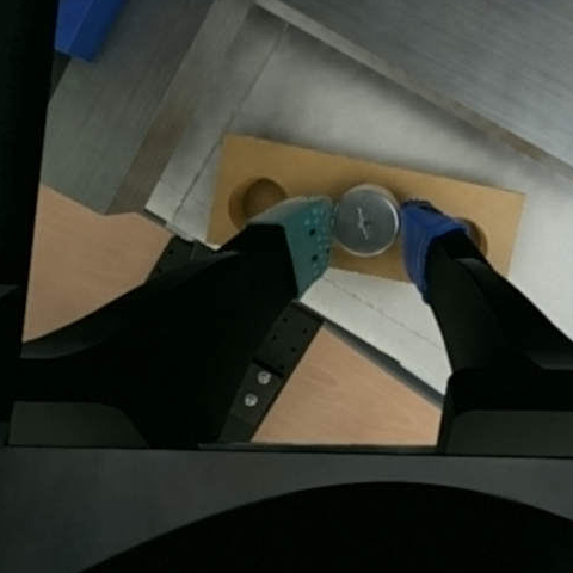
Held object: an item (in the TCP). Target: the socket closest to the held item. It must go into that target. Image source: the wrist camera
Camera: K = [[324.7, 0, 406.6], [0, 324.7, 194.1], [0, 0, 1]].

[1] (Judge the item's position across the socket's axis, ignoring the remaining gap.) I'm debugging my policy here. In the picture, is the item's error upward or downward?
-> Upward

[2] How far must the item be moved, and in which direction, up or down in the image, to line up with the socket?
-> 6.2 mm down

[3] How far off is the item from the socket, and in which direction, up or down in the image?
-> 6.2 mm up

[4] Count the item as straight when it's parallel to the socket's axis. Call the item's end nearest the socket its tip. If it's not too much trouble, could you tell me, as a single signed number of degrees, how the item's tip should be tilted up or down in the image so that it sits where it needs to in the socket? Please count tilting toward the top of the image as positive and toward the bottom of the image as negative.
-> -6°

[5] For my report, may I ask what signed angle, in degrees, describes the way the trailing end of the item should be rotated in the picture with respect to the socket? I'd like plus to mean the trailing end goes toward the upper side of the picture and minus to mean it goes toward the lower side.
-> +6°

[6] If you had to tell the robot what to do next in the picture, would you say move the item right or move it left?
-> I'd say move it left.
